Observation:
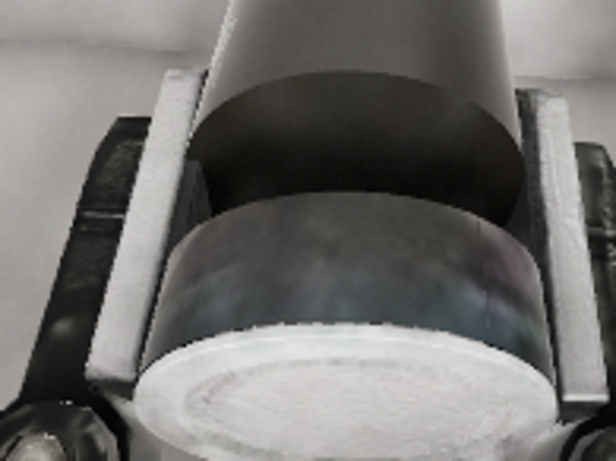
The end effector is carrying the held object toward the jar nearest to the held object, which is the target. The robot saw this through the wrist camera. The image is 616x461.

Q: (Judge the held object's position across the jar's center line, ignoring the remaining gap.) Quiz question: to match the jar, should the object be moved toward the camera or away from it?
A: Toward it
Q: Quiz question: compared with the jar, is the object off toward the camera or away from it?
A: Away from it
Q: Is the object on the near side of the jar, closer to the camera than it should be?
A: No
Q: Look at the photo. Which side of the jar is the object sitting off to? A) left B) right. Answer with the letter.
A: B
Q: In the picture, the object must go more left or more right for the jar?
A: More left
